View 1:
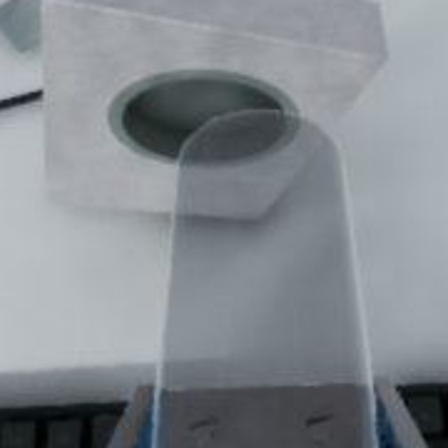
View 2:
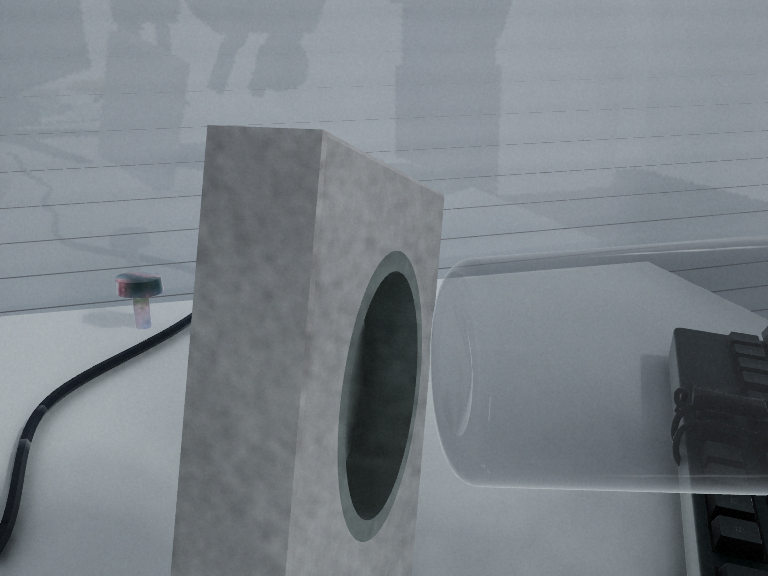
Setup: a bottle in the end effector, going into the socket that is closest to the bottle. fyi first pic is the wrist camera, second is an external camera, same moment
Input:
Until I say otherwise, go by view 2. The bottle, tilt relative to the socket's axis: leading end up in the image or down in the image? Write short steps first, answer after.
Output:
Leading end at (456, 371)
50 mm back along its center line: (645, 366)
If it were straight, that would be at (645, 393)
The difference has a component of 26.0 px up in the image
At about 3.88 px/mm, that's 26.0 / 3.88 = 6.7 mm
Its rear end leans asin(6.7 / 50) = 8° that way, so its leading end points down in the image
Final answer: down
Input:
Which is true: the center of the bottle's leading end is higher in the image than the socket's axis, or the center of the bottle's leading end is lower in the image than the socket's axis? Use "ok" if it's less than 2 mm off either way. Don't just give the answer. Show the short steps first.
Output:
Leading end at (456, 371), socket at (386, 394)
Gap along the axis ≈ 14.0 mm
Pushed straight in, it lands at (408, 365)
Its miss has a component of 30.9 px up in the image
Scale that way ≈ 3.73 px/mm
Offset = 30.9 / 3.73 = 8.3 mm
Final answer: higher
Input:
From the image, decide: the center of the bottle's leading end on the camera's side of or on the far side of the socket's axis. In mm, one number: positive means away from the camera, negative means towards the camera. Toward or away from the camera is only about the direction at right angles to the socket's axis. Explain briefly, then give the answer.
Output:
View 2: leading end at (456, 371), socket at (386, 394)
View 1: leading end at (261, 156), socket at (205, 125)
Let g be the gap along the axis, d the offset away from view 2's camera, and s the offset downward in view 2
s ≈ -8.3 mm
In view 2 it looks 18.5 mm out along the axis: 0.97 g + 0.26 d + 0.01 s = 18.5
In view 1 it looks 21.3 mm across the axis (right is positive): 0.95 d - 0.33 s = 21.3
Solving: g = 13.9 mm, d = 19.5 mm
Final answer: 19.5
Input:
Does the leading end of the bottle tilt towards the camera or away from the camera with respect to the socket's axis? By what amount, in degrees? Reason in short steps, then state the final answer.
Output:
If it were straight, the bottle would be seen about 79° from end-on
It's seen about 75° from end-on
Its rear end leans 79 - 75 = 4° towards the camera, so its leading end points away from the camera
Final answer: away, 4°
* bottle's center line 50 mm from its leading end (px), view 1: (263, 278)
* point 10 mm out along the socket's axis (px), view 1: (205, 148)
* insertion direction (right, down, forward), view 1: [-0.04, -0.88, 0.47]
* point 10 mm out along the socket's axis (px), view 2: (423, 398)
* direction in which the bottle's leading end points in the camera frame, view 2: [-0.94, 0.06, 0.33]
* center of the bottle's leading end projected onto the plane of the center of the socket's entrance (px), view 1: (260, 125)
